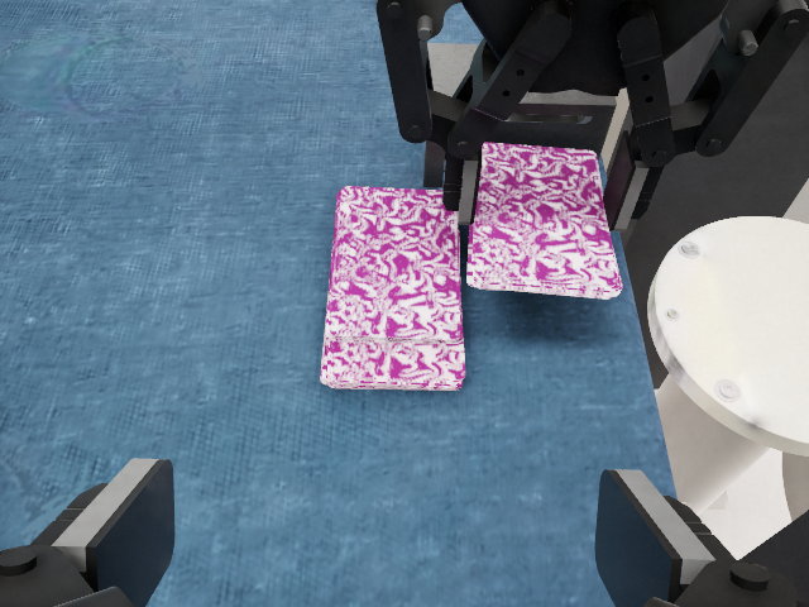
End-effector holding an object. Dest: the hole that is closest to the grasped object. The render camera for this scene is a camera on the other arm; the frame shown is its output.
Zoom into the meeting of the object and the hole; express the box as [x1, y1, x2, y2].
[310, 80, 680, 450]
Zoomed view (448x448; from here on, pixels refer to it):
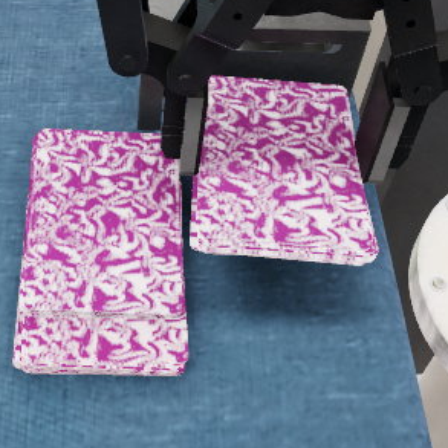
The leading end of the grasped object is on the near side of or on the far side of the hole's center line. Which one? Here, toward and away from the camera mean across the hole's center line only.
Far side
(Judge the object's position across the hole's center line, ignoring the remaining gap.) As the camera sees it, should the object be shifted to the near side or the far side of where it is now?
the near side
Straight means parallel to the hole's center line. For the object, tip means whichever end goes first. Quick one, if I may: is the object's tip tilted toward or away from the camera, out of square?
Away
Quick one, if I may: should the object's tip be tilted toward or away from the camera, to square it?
Toward
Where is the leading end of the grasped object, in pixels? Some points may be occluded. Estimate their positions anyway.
(267, 81)
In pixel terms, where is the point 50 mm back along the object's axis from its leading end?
(277, 168)
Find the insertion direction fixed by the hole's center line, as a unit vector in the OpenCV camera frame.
[0.01, -0.82, 0.58]
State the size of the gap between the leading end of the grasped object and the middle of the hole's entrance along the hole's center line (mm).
9 mm
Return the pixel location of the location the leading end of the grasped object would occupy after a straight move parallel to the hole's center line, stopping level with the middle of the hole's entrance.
(265, 66)
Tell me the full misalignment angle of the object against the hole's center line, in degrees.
7°
